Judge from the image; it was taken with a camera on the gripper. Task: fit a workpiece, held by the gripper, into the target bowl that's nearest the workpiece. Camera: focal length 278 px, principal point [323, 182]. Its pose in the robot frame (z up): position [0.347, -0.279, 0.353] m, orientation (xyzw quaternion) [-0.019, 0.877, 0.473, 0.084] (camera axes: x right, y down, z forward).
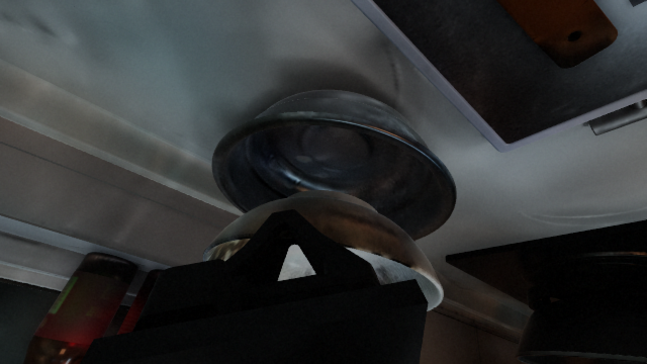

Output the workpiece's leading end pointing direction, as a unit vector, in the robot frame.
[0.02, 0.05, -1.00]
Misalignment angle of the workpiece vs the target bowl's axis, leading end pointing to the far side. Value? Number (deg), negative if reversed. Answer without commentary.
3
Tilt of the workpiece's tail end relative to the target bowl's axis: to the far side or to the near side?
near side
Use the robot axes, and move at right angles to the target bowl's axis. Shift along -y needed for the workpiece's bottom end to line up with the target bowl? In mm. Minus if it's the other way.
-10.2
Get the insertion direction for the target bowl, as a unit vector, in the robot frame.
[0.00, 0.00, -1.00]
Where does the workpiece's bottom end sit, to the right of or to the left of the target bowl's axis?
right
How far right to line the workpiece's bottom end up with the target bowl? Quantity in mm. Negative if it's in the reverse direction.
-4.1
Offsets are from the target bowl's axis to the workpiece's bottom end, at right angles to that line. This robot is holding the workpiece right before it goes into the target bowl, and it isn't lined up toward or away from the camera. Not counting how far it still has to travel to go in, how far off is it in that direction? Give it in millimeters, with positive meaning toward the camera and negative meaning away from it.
+10.7 mm
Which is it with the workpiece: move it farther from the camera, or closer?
Move it farther from the camera, 10.7 mm.
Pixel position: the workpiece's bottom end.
[329, 219]
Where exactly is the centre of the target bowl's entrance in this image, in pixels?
[328, 204]
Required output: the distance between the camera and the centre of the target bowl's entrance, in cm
27.4 cm
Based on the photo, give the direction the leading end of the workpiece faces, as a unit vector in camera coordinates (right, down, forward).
[0.15, -0.80, 0.59]
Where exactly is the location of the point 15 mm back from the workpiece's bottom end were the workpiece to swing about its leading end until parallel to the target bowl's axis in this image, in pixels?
[327, 234]
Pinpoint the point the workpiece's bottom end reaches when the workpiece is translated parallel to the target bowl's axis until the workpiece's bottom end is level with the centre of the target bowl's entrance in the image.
[333, 200]
